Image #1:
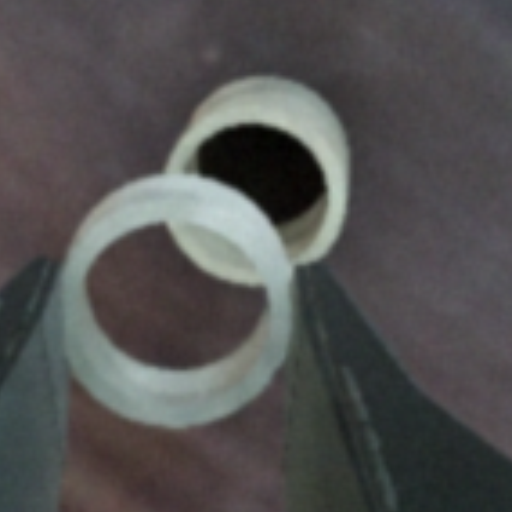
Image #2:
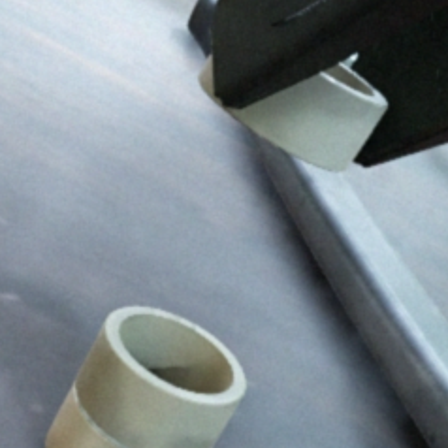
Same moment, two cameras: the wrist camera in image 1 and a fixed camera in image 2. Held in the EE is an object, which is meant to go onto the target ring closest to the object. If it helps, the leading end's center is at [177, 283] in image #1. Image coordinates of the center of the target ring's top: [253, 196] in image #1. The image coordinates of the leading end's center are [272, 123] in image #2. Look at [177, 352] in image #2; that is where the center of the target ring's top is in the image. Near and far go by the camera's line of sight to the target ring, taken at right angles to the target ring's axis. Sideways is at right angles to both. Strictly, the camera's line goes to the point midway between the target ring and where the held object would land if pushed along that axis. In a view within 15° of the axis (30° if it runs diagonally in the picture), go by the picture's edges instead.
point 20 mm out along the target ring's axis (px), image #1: [237, 246]
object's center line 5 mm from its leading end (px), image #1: [175, 300]
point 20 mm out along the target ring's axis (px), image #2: [244, 231]
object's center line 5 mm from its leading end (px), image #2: [294, 88]
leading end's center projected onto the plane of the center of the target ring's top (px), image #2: [150, 348]
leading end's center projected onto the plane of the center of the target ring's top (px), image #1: [216, 191]

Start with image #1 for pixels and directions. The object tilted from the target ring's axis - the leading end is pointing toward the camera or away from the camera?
away

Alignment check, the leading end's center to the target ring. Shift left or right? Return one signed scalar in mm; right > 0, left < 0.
4.2

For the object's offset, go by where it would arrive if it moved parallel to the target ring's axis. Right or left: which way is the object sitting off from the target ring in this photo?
left

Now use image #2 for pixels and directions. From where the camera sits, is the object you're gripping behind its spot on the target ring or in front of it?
In front

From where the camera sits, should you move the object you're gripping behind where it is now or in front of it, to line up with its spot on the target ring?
Behind
